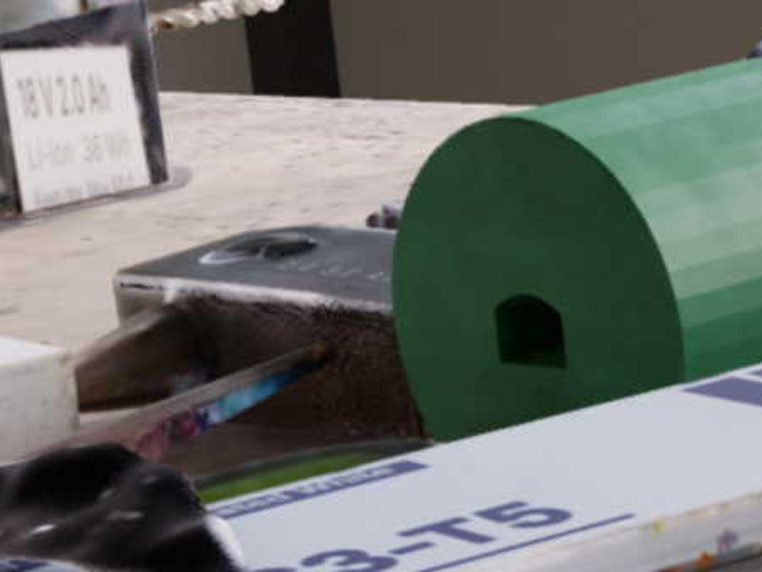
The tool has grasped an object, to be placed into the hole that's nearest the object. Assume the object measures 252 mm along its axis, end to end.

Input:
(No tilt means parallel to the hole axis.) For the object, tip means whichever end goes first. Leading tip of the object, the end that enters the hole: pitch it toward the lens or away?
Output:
Away
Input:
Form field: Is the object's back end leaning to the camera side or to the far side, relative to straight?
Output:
The back end leans 2° to the far side.
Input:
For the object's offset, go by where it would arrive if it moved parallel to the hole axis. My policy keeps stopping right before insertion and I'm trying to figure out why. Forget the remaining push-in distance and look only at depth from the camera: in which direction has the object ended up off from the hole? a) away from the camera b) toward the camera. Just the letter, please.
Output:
a
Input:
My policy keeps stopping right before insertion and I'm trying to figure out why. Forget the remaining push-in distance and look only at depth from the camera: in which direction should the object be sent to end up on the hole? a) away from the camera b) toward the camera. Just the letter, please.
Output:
b
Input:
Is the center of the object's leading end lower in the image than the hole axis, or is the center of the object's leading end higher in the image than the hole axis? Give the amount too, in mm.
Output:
Higher, 5 mm
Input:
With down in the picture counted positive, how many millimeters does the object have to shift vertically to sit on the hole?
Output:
5 mm
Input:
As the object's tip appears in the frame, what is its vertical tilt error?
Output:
Tip tilted up
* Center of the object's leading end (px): x=330, y=348
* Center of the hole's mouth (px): x=529, y=329
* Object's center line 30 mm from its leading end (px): x=160, y=424
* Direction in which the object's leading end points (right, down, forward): [0.76, -0.34, 0.55]
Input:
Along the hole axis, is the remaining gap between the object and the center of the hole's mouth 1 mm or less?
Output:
No
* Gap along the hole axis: 29 mm
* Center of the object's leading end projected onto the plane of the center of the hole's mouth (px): x=489, y=306
